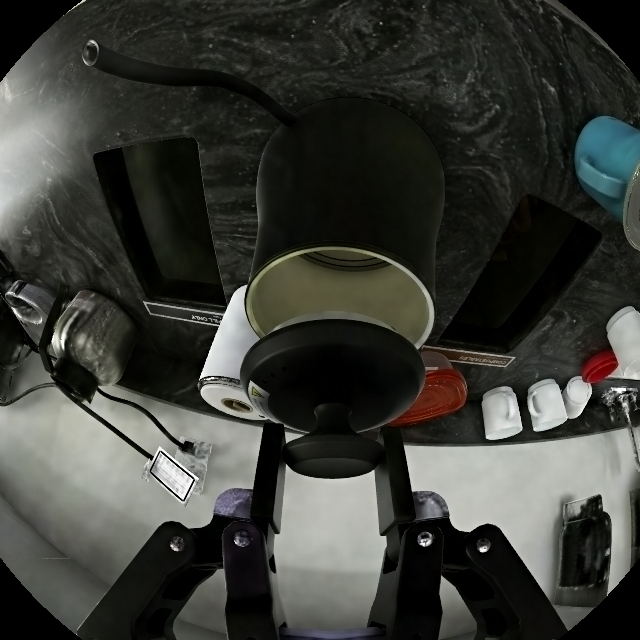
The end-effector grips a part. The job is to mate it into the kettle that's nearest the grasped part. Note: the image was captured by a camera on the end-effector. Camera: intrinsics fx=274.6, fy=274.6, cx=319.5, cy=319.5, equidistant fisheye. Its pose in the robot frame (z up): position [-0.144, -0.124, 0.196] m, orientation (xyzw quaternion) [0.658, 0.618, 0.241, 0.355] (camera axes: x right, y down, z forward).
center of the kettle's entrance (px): (338, 325)
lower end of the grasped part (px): (332, 367)
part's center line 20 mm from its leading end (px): (332, 405)
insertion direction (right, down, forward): [0.12, -0.77, 0.63]
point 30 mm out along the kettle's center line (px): (331, 391)
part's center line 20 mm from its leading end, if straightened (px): (327, 407)
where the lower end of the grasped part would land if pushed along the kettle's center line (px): (334, 350)
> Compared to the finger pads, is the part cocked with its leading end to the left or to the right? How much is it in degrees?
0.4° left
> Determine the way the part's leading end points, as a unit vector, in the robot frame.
[0.11, -0.11, -0.99]
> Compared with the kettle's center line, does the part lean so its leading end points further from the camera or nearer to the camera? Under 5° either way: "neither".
further
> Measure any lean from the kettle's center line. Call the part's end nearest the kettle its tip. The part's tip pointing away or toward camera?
away
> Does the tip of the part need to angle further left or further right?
Further right
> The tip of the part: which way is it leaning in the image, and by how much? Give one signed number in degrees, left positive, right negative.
5.5°
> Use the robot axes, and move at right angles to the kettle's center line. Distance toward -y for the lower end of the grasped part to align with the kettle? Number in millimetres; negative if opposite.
-3
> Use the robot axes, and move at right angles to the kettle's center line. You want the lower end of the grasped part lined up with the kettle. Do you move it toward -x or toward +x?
-x
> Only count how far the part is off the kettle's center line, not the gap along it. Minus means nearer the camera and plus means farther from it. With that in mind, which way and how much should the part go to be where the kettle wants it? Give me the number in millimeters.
-19 mm
